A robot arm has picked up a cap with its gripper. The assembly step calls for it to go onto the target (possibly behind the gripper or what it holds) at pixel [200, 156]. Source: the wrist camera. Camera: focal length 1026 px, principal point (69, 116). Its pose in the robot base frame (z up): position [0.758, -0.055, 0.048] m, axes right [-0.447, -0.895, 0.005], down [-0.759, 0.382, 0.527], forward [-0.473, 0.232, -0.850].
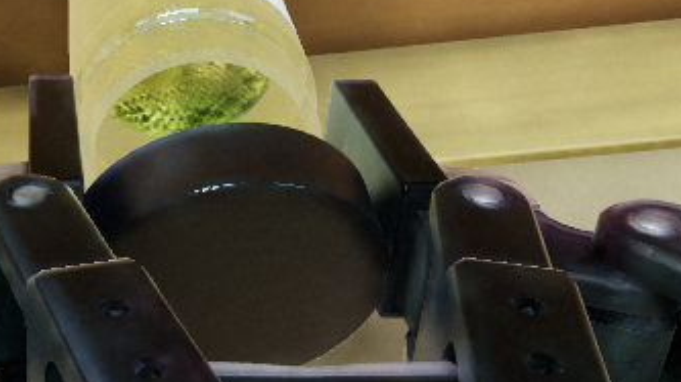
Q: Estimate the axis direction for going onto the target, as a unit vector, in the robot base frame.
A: [0.00, 0.00, -1.00]
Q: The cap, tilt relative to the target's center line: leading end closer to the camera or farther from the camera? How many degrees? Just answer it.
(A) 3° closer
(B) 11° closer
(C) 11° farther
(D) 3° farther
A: B
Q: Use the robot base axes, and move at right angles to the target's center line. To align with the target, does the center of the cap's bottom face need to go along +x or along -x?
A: +x
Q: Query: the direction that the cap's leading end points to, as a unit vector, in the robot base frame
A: [0.18, -0.03, -0.98]
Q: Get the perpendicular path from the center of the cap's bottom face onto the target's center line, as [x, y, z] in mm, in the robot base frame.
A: [2.9, -0.4, 0.0]
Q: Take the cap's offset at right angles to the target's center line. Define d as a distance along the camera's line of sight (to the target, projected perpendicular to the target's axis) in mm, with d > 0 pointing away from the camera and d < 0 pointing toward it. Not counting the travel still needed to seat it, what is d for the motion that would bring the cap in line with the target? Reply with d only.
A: -2.9
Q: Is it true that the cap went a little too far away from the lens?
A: Yes
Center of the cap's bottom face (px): (218, 231)
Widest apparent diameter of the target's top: 245 px
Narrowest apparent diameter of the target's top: 200 px
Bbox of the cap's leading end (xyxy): [69, 121, 368, 322]
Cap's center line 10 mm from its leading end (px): (230, 285)
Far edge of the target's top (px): (219, 249)
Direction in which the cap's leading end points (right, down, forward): [-0.06, -0.67, 0.74]
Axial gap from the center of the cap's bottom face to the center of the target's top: 1.56 cm
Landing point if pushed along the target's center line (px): (205, 170)
